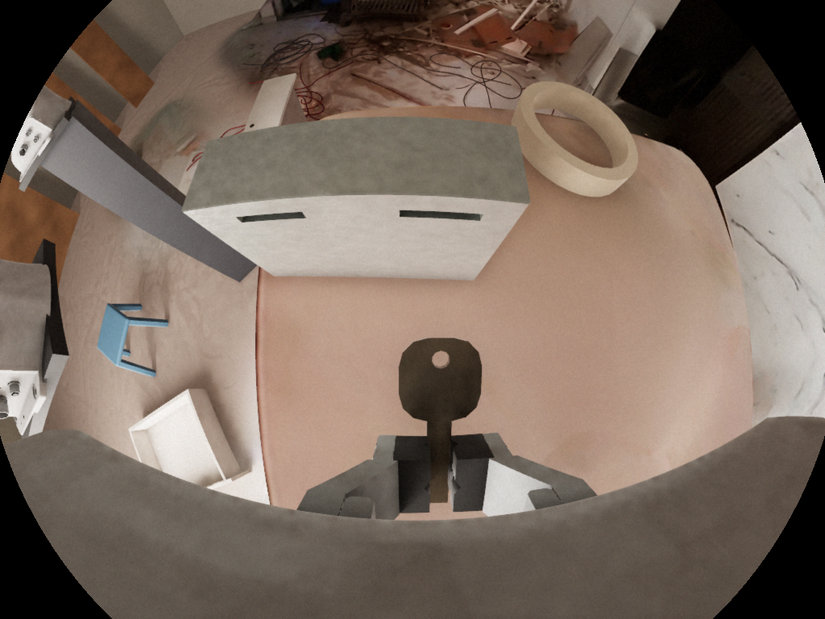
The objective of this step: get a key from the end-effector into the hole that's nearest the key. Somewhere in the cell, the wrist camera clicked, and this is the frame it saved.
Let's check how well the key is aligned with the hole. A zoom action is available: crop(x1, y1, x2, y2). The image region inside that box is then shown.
crop(260, 149, 730, 619)
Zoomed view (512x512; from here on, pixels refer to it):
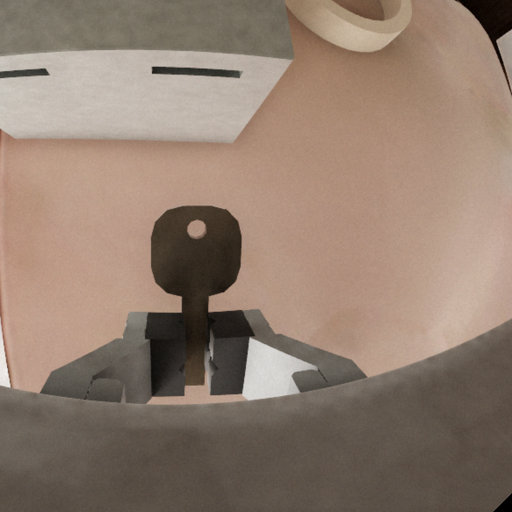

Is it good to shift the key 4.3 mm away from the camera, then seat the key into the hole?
No. That move goes the wrong way. Swing the key's back end 11° towards the camera, pivoting on its leading end. Shift the key 4.3 mm towards the camera. Then push it straight in.

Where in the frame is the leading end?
(196, 205)

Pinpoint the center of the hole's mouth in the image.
(197, 71)

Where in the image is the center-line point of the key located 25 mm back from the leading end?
(195, 297)

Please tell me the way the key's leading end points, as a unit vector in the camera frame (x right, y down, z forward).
[0.00, -1.00, -0.01]

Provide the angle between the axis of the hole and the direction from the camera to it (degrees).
62

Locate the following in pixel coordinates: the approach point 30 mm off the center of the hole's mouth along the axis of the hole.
(196, 183)

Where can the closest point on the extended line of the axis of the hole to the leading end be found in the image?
(196, 203)

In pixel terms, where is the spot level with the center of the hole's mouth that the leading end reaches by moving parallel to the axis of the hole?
(197, 79)
